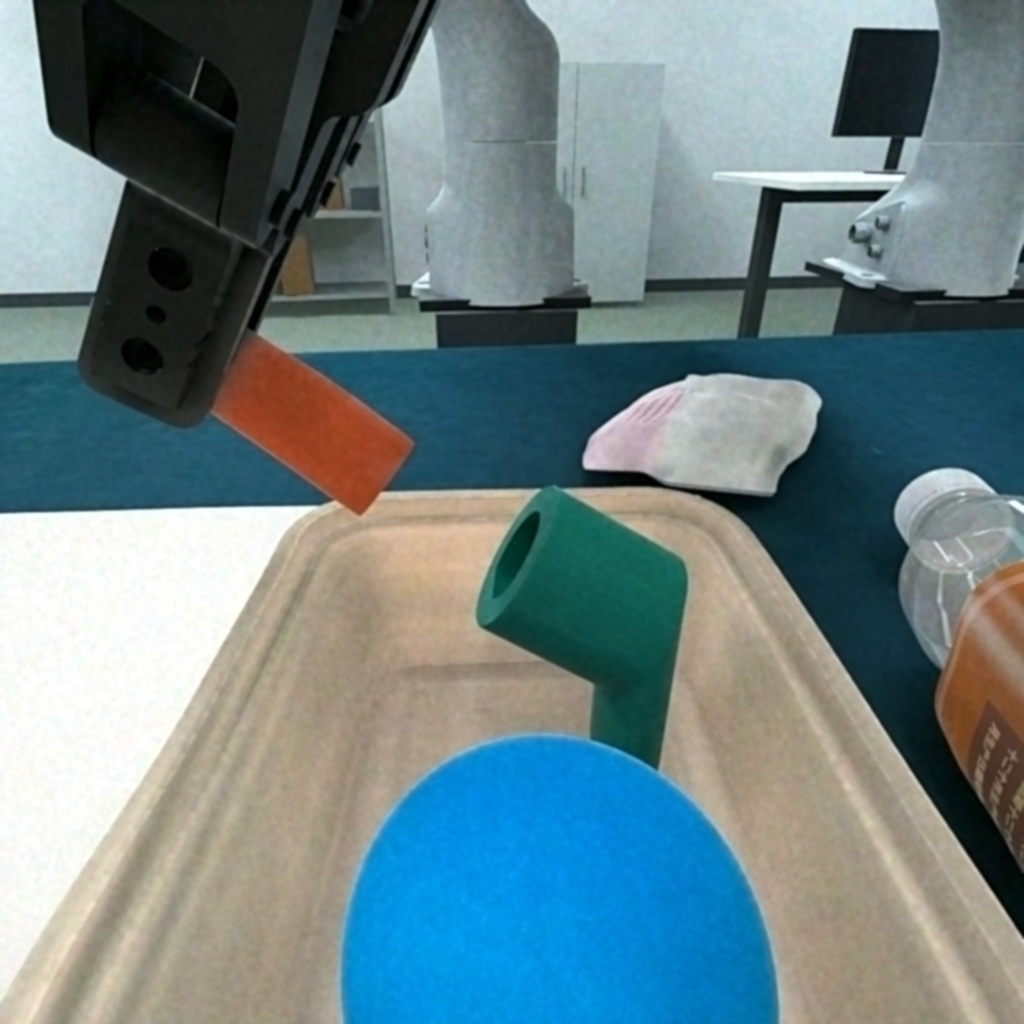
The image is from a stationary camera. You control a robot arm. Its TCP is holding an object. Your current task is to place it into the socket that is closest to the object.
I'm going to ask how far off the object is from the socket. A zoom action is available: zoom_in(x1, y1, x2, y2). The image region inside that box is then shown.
zoom_in(160, 270, 640, 750)
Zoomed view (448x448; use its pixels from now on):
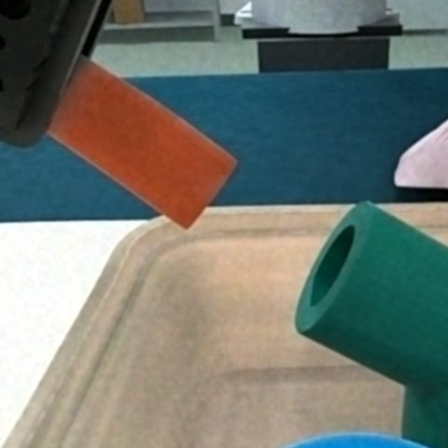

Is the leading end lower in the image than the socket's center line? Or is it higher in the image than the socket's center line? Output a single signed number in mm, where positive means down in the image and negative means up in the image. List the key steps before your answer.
Leading end at (213,196), socket at (330,265)
Gap along the axis ≈ 31.0 mm
Pushed straight in, it lands at (332,259)
Its miss has a component of 6.0 px up in the image
Scale that way ≈ 4.31 px/mm
Offset = 6.0 / 4.31 = 1.4 mm
Final answer: -1.4

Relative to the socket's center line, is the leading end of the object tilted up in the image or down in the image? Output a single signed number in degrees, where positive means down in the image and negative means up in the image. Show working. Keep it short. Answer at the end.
Leading end at (213,196)
30 mm back along its center line: (94,114)
If it were straight, that would be at (86,128)
The difference has a component of 16.2 px up in the image
At about 4.71 px/mm, that's 16.2 / 4.71 = 3.4 mm
Its tail end leans asin(3.4 / 30) = 7° that way, so its leading end points down in the image
Final answer: 7

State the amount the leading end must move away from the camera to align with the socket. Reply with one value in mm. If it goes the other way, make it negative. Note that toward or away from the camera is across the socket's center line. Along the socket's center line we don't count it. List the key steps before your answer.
Leading end at (213,196), socket at (330,265)
Gap along the axis ≈ 31.0 mm
Pushed straight in, it lands at (332,259)
Its miss has a component of 1.0 px away from the camera
Scale that way ≈ 1.04 px/mm
Offset = 1.0 / 1.04 = 1.0 mm
Final answer: -1.0
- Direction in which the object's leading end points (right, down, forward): [0.80, 0.56, 0.22]
